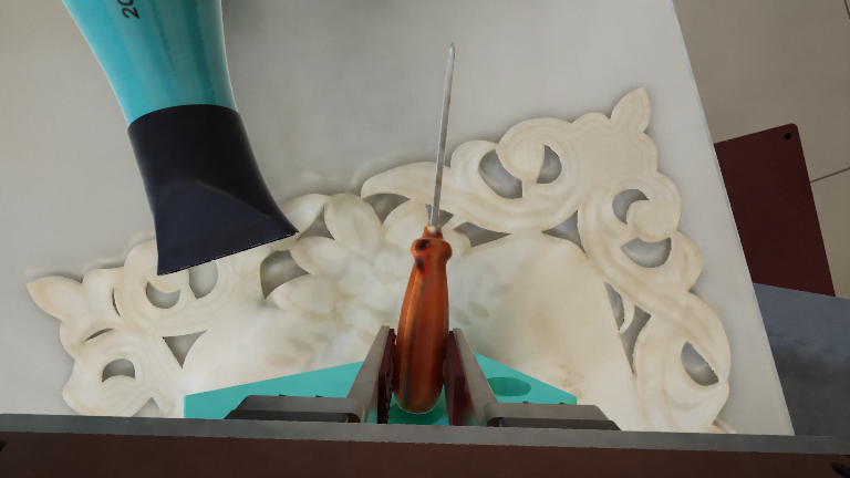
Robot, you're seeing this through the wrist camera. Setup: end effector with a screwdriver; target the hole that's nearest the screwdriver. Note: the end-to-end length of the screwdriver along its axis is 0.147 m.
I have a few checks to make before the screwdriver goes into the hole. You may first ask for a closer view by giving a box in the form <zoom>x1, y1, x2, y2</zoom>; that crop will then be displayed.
<zoom>210, 198, 490, 478</zoom>
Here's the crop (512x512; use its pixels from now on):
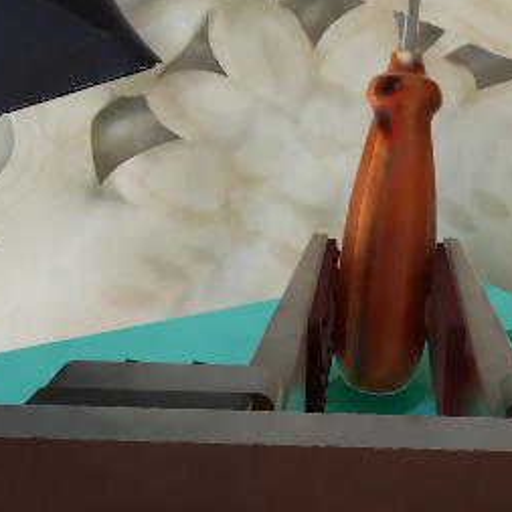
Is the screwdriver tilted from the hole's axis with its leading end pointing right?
no
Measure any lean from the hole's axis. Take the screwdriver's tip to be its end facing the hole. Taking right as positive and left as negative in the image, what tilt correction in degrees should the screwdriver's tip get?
7°
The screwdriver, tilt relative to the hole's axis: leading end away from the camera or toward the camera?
toward
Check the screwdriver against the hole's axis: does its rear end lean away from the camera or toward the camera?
away
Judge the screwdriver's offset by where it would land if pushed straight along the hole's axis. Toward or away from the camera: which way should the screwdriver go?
Away from the camera
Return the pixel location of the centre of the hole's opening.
[374, 391]
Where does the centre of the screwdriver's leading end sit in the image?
[374, 389]
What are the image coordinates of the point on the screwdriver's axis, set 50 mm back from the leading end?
[399, 146]
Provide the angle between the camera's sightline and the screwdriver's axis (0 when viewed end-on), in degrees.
72 degrees
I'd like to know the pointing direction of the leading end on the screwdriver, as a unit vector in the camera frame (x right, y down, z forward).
[-0.10, 0.99, -0.10]
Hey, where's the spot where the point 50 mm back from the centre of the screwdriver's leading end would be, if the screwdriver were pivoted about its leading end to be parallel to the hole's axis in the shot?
[372, 147]
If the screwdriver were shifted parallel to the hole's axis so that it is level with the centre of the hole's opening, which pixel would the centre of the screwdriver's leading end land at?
[374, 398]
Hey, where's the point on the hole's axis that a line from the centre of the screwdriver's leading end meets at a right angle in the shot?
[374, 383]
